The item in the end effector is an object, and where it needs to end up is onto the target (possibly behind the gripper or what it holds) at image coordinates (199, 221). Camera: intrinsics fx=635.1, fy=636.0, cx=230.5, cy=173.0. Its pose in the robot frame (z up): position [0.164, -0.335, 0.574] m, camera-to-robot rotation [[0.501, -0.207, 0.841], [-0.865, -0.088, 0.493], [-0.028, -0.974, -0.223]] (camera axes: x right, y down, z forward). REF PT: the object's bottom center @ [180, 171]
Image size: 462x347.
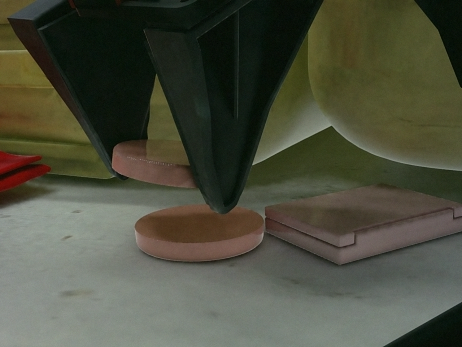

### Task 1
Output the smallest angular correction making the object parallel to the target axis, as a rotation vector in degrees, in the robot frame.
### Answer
[-7, -5, 0]
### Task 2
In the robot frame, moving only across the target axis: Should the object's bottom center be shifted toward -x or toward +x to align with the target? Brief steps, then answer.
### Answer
Move to the right ≈ 7.2 mm, along [0.56, -0.83, 0.00]
Move further from the camera ≈ 7.0 mm, along [0.83, 0.56, 0.00]
x: 7.2 × 0.56 + 7.0 × 0.83 = 9.8 mm
So: +x
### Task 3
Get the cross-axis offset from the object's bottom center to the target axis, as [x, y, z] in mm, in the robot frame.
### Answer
[9.9, -2.0, 0.0]
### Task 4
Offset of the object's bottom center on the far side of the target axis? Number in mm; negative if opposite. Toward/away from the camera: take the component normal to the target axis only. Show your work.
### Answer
Bottom at [180, 171], target at [199, 221]
Gap along the axis ≈ 24.6 mm
Pushed straight on, it lands at [182, 227]
Its miss has a component of 4.8 px nearer to the camera
Scale that way ≈ 0.69 px/mm
Offset = 4.8 / 0.69 = 7.0 mm
So: -7.0
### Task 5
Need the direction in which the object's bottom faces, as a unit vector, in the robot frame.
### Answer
[-0.08, 0.11, -0.99]
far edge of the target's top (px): [197, 204]
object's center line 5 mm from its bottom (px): [181, 159]
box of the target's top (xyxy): [134, 203, 264, 242]
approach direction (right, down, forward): [0.03, 0.97, 0.22]
